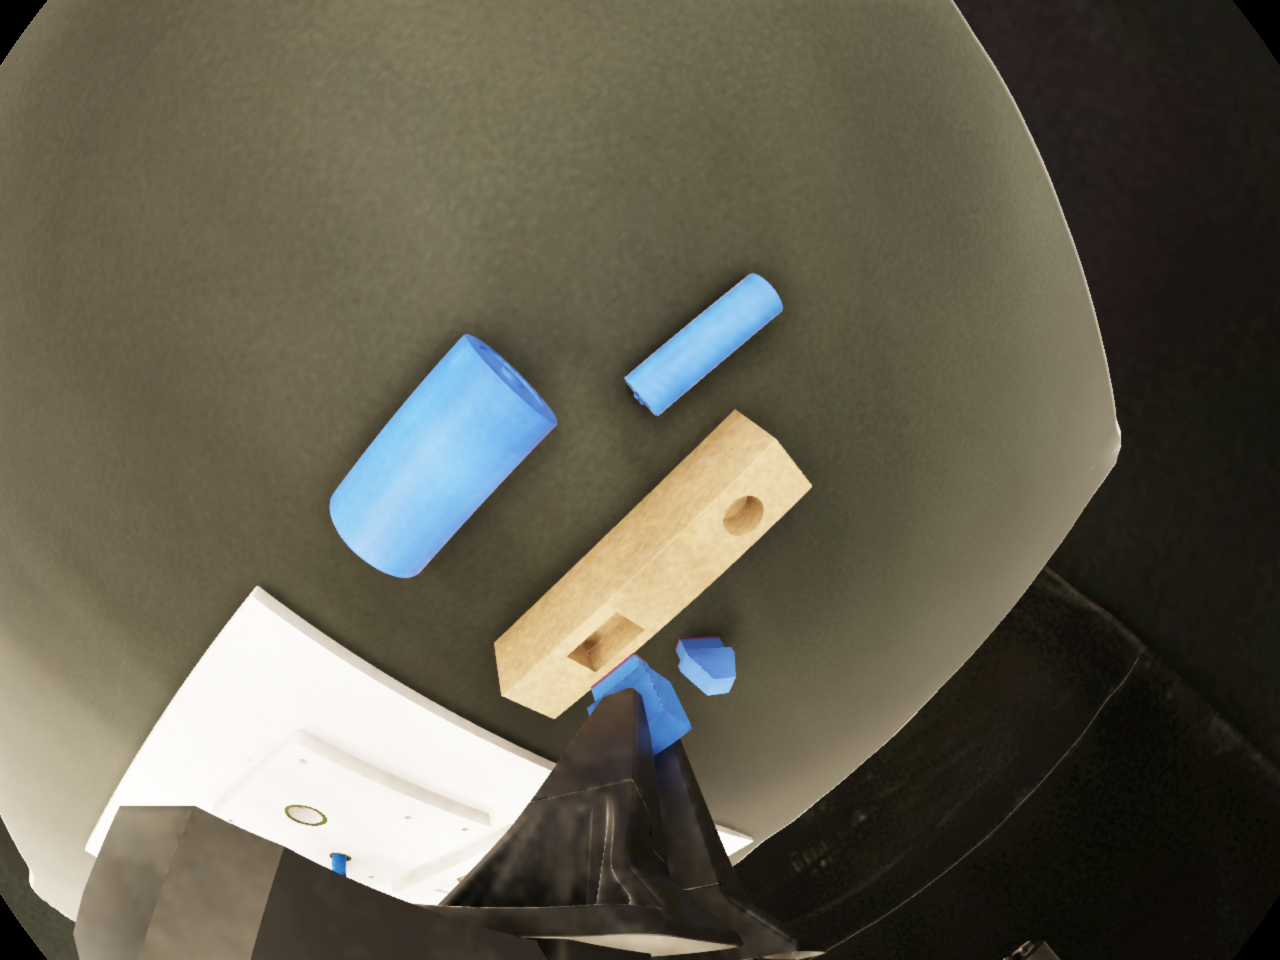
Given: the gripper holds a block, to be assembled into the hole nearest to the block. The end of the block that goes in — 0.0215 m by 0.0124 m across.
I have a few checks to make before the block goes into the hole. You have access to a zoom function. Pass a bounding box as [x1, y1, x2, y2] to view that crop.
[500, 580, 670, 750]
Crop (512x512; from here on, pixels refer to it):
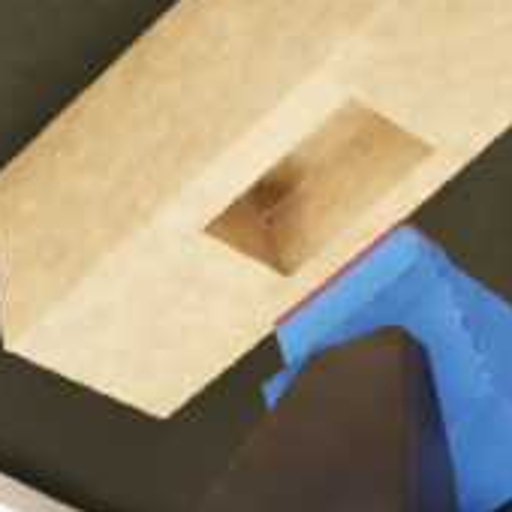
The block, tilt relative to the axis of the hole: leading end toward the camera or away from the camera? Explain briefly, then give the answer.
If it were straight, the block would be seen about 50° from end-on
It's seen about 45° from end-on
Its rear end leans 50 - 45 = 5° toward the camera, so its leading end points away from the camera
Answer: away
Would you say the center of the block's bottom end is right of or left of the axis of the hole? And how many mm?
right, 0.7 mm
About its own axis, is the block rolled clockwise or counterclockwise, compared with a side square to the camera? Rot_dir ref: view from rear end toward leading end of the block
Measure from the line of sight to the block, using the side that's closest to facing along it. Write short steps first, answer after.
Across its leading end, its midline runs from [300, 340] to [428, 236]
Square to the camera, that would run from [281, 319] to [445, 258]
So it's rolled about 26° counterclockwise
Answer: counterclockwise
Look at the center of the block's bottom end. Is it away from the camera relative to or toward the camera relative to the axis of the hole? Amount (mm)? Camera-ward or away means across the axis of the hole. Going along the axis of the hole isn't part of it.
toward, 2.0 mm
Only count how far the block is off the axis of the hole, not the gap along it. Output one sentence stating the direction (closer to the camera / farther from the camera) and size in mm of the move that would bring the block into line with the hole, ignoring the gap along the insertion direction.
Move it 2.0 mm farther from the camera.
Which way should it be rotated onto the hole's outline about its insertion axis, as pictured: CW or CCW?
CCW
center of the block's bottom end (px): [363, 289]
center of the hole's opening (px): [318, 191]
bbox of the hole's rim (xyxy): [199, 94, 437, 278]
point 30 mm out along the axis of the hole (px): [400, 404]
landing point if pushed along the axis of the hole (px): [319, 176]
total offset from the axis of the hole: 2.2 mm
